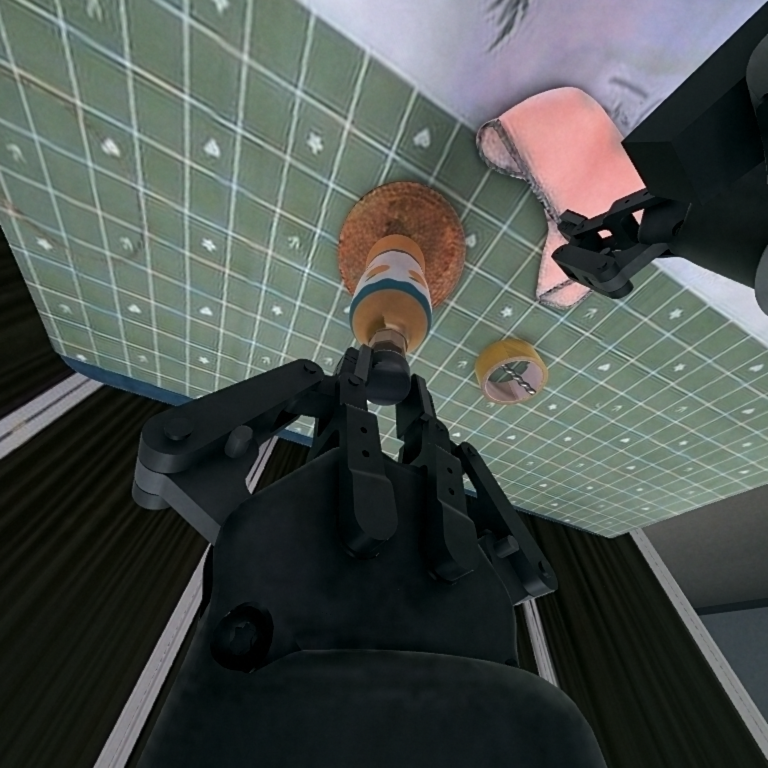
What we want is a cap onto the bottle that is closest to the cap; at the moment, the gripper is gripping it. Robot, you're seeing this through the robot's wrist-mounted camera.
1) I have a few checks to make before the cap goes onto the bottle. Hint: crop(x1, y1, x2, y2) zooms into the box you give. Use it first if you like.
crop(320, 320, 420, 420)
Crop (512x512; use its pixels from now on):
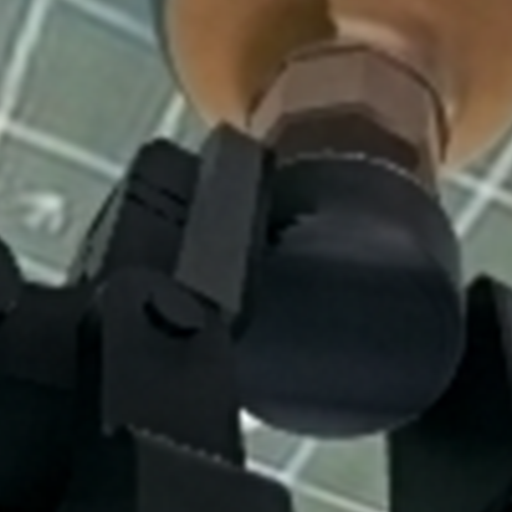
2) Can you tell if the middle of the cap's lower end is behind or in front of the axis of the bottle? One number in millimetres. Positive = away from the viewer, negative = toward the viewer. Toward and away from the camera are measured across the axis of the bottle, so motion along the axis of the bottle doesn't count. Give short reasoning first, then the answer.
Leading end at [336, 256], bottle at [342, 188]
Gap along the axis ≈ 7.3 mm
Pushed straight on, it lands at [339, 220]
Its miss has a component of 32.0 px away from the viewer
Scale that way ≈ 6.72 px/mm
Offset = 32.0 / 6.72 = 4.8 mm
Answer: 4.8
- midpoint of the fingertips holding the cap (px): [333, 299]
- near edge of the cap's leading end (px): [346, 147]
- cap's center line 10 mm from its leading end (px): [331, 304]
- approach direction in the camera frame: [0.06, -0.64, 0.76]
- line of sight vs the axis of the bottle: 34 deg
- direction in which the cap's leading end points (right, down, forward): [0.06, -0.59, 0.80]
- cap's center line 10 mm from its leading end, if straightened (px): [331, 309]
